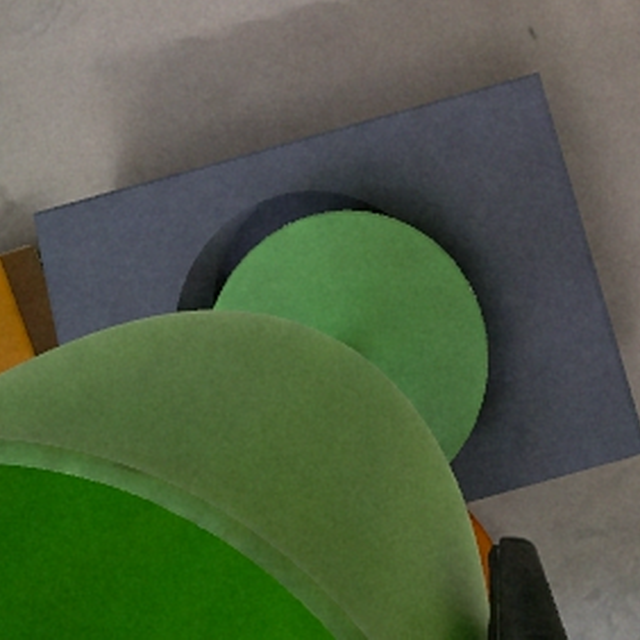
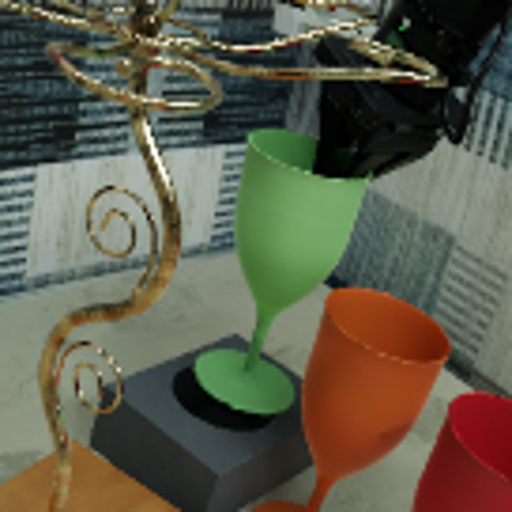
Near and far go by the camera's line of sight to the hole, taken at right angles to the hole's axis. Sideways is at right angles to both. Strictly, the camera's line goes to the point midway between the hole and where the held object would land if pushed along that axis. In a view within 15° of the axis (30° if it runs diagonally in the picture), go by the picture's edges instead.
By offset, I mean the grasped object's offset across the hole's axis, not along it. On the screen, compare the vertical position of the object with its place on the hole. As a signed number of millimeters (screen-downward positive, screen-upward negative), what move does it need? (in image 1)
-2.8 mm
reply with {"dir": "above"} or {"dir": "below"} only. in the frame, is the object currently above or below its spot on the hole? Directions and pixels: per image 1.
{"dir": "below"}
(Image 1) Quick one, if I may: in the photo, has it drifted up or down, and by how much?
Down, 2.8 mm
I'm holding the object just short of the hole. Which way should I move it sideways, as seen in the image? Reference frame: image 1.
Left.
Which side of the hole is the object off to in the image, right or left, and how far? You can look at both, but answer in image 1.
Right, 12.6 mm
